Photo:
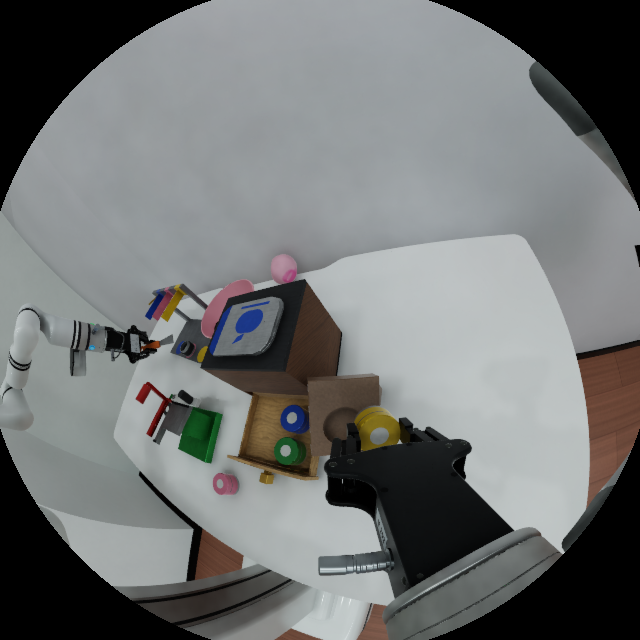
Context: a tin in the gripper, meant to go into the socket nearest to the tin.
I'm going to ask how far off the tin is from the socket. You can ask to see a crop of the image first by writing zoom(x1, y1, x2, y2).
zoom(290, 350, 420, 480)
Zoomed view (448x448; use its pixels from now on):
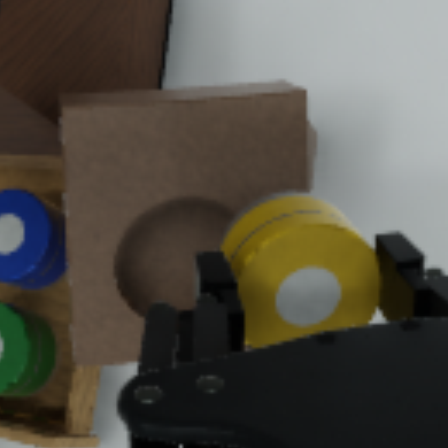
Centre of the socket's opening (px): (185, 264)
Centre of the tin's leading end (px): (285, 255)
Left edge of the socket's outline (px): (114, 267)
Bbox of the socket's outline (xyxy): [114, 197, 255, 327]
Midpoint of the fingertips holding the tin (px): (301, 278)
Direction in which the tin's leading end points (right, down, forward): [0.01, 0.05, 1.00]
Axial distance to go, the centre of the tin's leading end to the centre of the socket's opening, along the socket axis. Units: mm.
Unclear at this size: roughly 13 to 39 mm. A closer look would settle it.
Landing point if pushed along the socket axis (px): (254, 222)
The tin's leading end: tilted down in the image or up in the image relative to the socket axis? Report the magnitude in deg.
Up, 2.9°
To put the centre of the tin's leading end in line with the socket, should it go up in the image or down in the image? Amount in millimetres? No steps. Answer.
Down, 12.4 mm
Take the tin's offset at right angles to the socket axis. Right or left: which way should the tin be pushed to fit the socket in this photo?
It should be pushed to the left.
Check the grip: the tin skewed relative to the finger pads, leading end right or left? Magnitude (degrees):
Left, 0.1°
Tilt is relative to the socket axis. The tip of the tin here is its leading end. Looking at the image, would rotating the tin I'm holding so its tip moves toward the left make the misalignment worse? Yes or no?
No
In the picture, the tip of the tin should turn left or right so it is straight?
left
